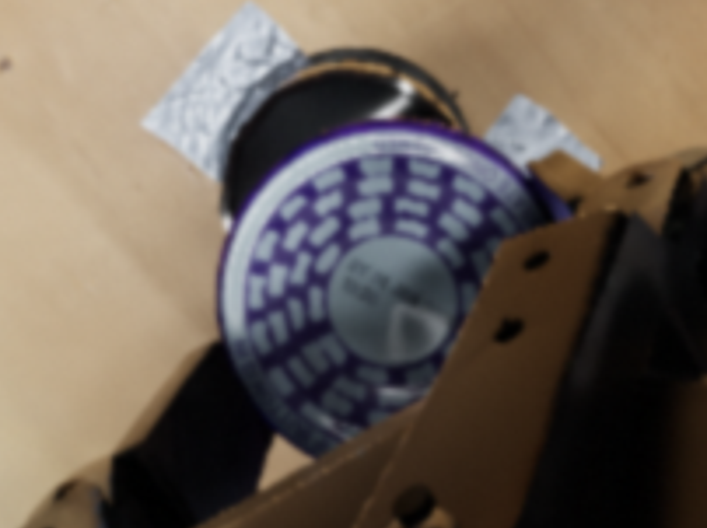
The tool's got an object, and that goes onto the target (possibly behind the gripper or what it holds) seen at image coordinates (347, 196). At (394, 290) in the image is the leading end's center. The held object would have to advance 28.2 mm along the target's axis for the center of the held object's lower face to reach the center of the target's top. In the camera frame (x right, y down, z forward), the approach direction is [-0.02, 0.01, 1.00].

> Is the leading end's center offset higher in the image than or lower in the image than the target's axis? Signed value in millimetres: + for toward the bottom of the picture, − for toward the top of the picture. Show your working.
Leading end at (394, 290), target at (347, 196)
Gap along the axis ≈ 28.2 mm
Pushed straight on, it lands at (387, 264)
Its miss has a component of 67.5 px toward the bottom of the picture
Scale that way ≈ 4.26 px/mm
Offset = 67.5 / 4.26 = 15.8 mm
Answer: 15.8
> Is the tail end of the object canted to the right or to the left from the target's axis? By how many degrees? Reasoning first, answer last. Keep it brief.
Leading end at (394, 290)
10 mm back along its center line: (391, 304)
If it were straight, that would be at (397, 303)
The difference has a component of 6.6 px to the left
At about 5.61 px/mm, that's 6.6 / 5.61 = 1.2 mm
Its tail end leans asin(1.2 / 10) = 7° that way, so its leading end points to the right
Answer: 7° left
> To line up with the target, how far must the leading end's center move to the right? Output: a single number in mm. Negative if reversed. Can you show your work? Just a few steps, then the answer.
Leading end at (394, 290), target at (347, 196)
Gap along the axis ≈ 28.2 mm
Pushed straight on, it lands at (387, 264)
Its miss has a component of 39.7 px to the right
Scale that way ≈ 4.26 px/mm
Offset = 39.7 / 4.26 = 9.3 mm
Answer: -9.3
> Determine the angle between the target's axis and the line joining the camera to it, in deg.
5
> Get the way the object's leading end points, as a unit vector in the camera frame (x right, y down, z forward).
[0.09, -0.02, 1.00]
